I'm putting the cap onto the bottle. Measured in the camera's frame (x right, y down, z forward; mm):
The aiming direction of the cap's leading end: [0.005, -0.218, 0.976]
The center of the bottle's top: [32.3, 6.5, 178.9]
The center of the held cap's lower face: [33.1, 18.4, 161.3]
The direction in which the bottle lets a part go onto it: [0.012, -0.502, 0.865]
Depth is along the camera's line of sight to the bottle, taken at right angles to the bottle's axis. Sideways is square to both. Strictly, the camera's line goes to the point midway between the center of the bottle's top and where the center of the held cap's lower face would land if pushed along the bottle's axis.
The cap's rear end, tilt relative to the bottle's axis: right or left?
Right
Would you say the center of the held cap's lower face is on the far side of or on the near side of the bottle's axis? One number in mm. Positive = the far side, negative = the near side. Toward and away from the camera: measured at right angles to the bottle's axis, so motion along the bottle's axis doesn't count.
1.8
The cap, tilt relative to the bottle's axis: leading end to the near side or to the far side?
Far side
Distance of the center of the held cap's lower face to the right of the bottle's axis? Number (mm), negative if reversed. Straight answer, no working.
0.6
